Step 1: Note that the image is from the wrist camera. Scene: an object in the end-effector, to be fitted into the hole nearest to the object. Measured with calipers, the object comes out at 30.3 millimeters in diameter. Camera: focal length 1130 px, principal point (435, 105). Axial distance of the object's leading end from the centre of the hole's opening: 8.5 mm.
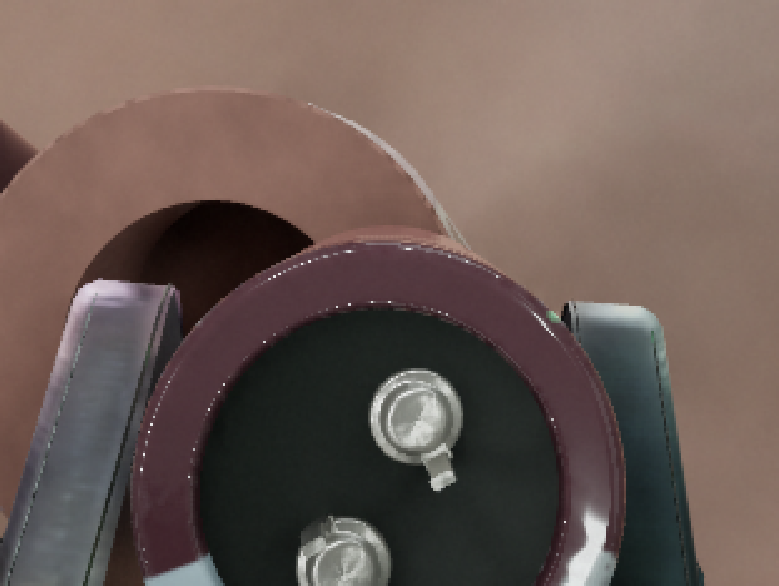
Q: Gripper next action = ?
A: Tilt the object's back end 2 deg toward the bottom of the picture, pivoting on its leading end. Move the object 19.5 mm to the left and 1.3 mm toward the top of the picture. Then slide it straight in.
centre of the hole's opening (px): (210, 349)
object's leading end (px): (387, 377)
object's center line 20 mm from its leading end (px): (385, 415)
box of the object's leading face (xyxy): [236, 226, 537, 532]
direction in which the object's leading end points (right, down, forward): [-0.03, 0.08, 1.00]
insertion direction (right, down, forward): [0.00, 0.04, 1.00]
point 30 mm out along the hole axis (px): (137, 413)
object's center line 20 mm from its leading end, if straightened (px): (377, 425)
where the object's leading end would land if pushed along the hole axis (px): (391, 361)
